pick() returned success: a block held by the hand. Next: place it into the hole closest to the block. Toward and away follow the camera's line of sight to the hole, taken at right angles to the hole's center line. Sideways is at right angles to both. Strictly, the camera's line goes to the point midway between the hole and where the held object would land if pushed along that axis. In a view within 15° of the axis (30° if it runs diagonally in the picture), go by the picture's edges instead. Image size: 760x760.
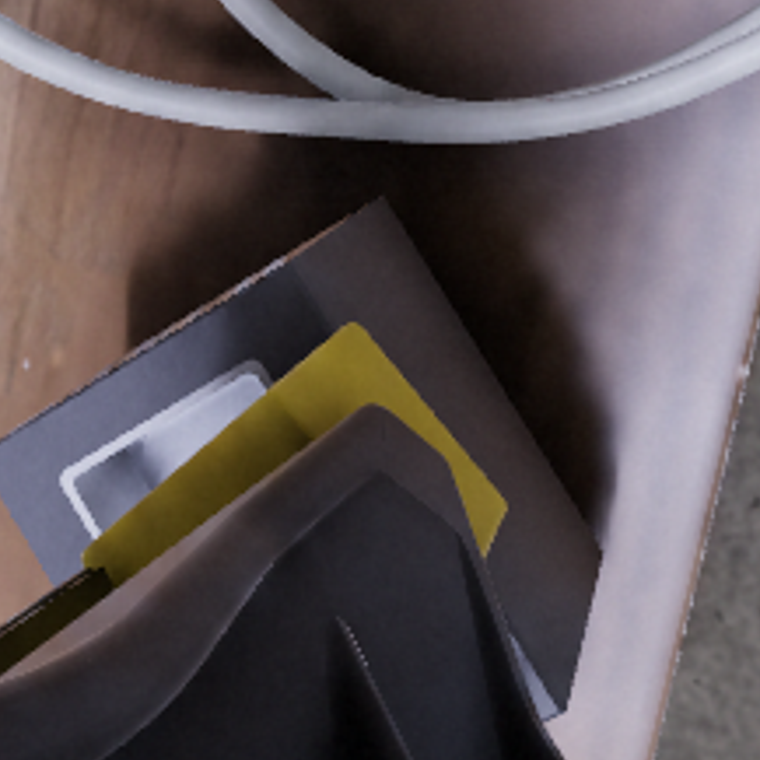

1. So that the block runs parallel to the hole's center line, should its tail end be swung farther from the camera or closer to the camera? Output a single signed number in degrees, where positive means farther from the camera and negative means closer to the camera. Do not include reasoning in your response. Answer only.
1
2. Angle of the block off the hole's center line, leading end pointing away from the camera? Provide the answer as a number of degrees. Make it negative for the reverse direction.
1
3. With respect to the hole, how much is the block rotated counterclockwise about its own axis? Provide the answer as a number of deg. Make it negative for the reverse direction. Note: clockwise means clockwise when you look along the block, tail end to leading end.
9
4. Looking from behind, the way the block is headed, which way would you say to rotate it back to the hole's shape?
Clockwise.
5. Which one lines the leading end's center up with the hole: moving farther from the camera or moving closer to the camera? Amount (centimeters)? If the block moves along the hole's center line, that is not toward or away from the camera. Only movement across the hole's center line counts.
1.7 cm farther
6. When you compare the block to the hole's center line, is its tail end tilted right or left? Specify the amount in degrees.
1 degree left
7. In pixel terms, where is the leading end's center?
[348, 480]
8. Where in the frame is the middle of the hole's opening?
[221, 529]
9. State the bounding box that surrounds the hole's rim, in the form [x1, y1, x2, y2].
[69, 369, 381, 683]
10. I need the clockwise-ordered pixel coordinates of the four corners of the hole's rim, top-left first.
[69, 480], [253, 369], [381, 580], [190, 683]
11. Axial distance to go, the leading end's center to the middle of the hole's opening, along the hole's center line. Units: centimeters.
0.5 cm
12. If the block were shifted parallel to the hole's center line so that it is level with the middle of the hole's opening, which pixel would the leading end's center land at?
[362, 462]
